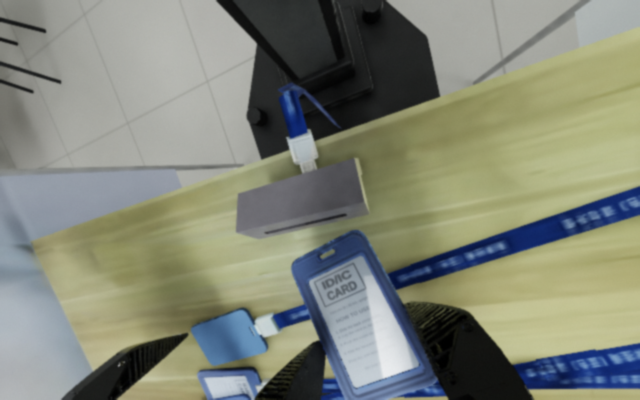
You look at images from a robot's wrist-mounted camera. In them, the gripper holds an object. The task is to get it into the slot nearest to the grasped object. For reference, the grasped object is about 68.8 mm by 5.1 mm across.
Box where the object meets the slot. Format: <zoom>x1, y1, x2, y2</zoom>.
<zoom>170, 100, 470, 400</zoom>
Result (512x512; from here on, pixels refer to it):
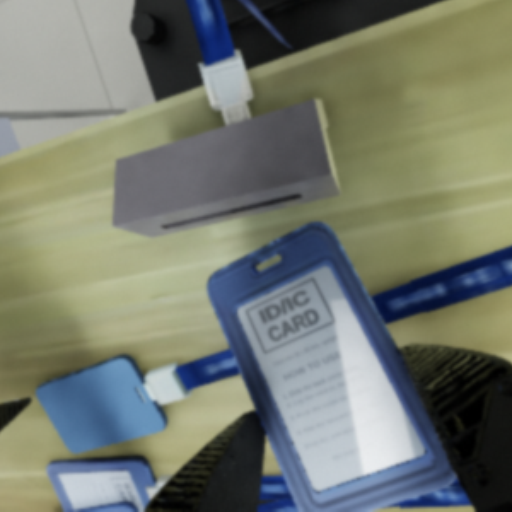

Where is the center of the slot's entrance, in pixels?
(227, 212)

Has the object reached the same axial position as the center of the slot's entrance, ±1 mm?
No

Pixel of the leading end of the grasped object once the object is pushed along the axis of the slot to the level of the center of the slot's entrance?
(257, 217)

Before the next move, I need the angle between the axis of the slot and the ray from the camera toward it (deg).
72

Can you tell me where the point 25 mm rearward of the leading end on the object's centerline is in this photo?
(285, 297)

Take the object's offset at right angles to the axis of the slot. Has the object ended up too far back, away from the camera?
Yes

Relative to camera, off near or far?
Far

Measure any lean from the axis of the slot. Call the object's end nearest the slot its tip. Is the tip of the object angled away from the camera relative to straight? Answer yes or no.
no

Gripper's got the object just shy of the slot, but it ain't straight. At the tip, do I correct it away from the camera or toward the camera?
Away

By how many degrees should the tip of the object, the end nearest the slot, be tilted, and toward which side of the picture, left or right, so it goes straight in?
19° to the right

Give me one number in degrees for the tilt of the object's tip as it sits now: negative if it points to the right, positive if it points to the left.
+19°

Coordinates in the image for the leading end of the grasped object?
(261, 247)

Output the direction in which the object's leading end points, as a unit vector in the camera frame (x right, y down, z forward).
[-0.44, -0.86, 0.26]

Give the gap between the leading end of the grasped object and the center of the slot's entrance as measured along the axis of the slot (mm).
15.2
